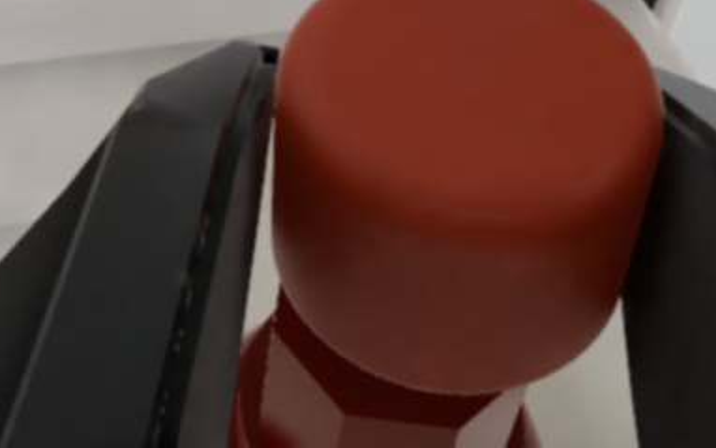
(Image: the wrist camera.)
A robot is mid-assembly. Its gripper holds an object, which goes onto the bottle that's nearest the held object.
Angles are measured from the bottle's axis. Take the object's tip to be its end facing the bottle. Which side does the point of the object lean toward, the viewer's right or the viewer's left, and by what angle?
The viewer's right, 4°
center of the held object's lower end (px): x=447, y=233
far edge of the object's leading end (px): x=477, y=111
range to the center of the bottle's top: 11.4 cm
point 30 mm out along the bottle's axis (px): x=467, y=58

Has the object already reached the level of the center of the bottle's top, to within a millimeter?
no
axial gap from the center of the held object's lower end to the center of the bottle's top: 9.8 mm
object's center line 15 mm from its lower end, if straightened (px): x=479, y=112
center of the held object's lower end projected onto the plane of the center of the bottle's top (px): x=428, y=302
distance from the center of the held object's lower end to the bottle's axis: 2.0 mm
